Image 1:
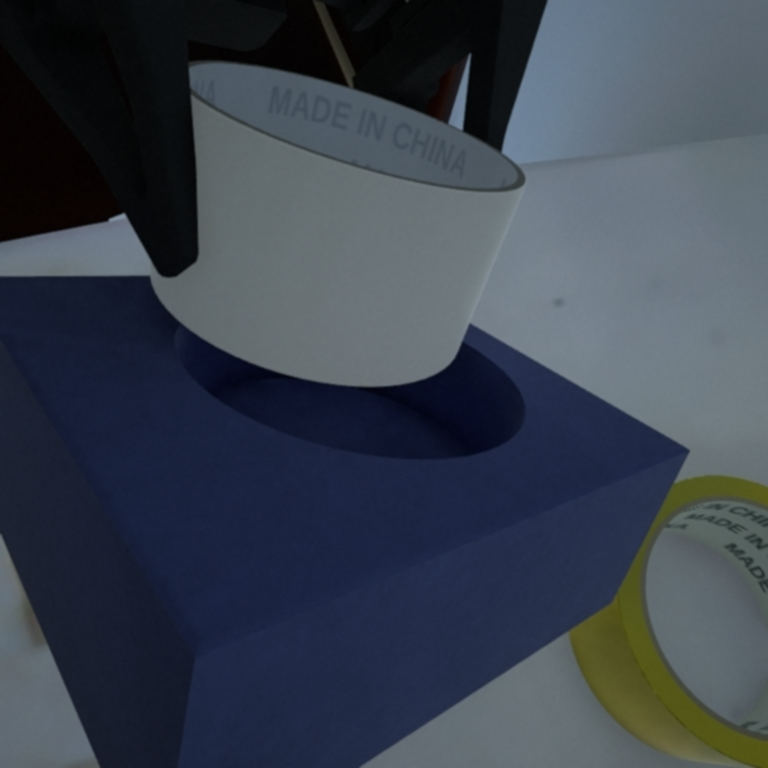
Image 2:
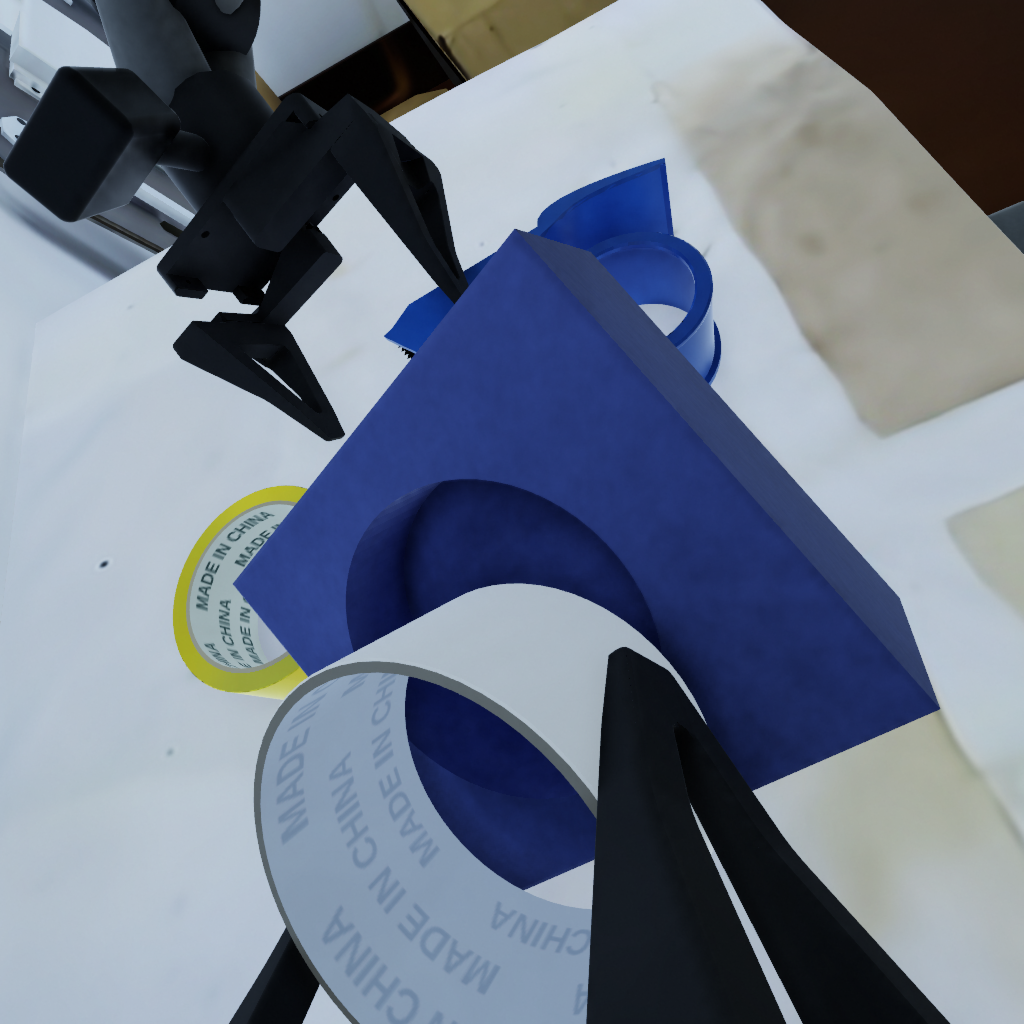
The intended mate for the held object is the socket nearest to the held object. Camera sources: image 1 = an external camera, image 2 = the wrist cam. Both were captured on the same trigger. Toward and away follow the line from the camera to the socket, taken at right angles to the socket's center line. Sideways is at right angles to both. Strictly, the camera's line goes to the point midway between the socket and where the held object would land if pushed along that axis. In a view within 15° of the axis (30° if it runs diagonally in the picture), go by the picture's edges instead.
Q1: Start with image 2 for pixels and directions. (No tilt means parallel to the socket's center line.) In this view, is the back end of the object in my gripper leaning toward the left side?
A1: Yes

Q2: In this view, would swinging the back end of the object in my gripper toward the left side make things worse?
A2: Yes

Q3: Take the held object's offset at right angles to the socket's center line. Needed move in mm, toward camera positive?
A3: 9.9 mm

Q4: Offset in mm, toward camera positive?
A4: -9.9 mm

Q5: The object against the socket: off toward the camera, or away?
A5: away

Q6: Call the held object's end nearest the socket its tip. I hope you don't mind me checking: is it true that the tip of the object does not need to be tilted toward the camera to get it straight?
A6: No

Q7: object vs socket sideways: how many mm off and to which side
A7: 23.8 mm, right

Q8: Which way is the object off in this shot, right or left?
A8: It's off to the right.

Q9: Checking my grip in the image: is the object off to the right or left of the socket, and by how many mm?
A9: Right, 23.8 mm
